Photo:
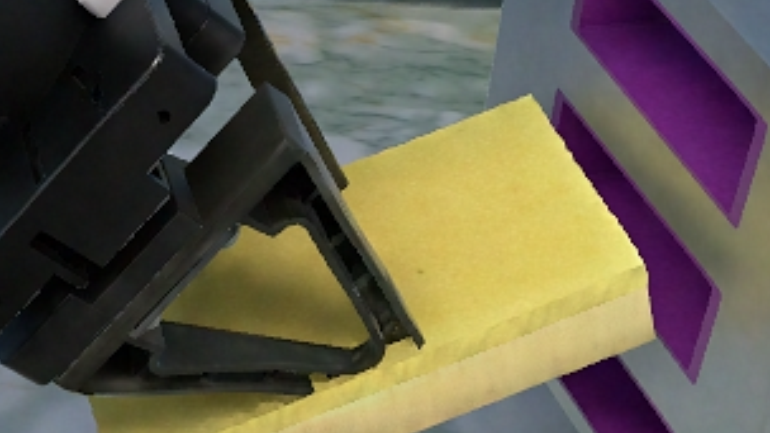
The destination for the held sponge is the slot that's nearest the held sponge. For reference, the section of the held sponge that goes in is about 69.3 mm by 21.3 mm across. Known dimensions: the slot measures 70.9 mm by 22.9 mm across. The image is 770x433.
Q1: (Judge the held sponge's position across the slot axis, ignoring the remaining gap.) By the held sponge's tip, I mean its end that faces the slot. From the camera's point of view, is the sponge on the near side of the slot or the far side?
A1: The far side.

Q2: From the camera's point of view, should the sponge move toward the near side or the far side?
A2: Toward the near side.

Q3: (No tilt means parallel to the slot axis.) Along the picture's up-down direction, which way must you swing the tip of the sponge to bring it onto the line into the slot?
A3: Downward

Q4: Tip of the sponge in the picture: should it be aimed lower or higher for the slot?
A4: lower

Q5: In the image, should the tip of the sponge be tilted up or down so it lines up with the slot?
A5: down

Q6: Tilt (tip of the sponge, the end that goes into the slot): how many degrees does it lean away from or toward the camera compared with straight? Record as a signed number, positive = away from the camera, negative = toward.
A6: -16°

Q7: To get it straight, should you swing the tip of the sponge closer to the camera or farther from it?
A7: farther

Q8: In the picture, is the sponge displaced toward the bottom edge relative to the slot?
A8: No

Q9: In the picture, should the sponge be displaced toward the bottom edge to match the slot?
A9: Yes

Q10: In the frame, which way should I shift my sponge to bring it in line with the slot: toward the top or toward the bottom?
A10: bottom
